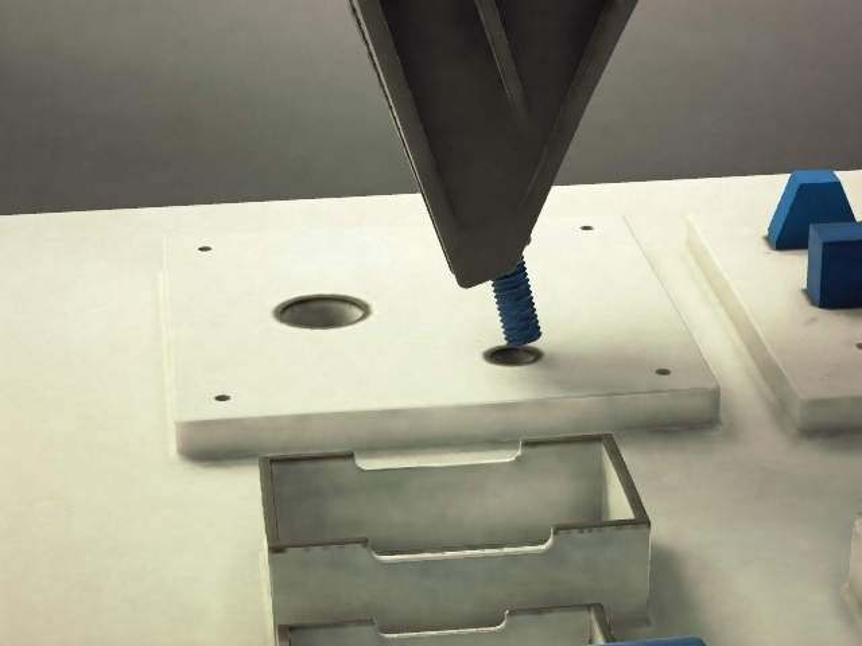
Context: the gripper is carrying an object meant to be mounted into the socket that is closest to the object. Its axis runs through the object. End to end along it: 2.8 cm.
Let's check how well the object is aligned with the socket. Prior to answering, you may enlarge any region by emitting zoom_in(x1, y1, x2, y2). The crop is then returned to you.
zoom_in(450, 260, 590, 400)
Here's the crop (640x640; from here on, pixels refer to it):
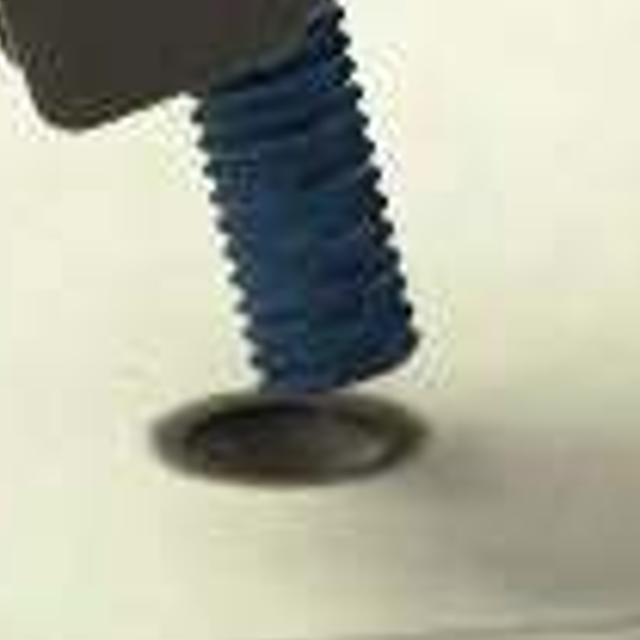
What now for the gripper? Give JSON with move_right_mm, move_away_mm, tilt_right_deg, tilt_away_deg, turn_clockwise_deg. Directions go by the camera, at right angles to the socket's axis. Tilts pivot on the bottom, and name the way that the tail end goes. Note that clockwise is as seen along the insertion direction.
{"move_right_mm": -2.5, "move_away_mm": 0.2, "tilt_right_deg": 12, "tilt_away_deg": -9, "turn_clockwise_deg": 0}
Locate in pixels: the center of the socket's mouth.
[286, 438]
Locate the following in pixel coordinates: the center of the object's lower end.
[339, 371]
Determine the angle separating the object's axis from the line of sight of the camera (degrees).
78°
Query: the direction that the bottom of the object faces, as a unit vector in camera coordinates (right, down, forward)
[0.22, 0.95, 0.20]
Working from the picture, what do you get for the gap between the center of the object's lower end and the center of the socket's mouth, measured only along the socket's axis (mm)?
3.4 mm
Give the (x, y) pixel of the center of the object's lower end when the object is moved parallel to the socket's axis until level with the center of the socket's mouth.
[340, 439]
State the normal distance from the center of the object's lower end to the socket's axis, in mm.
2.5 mm
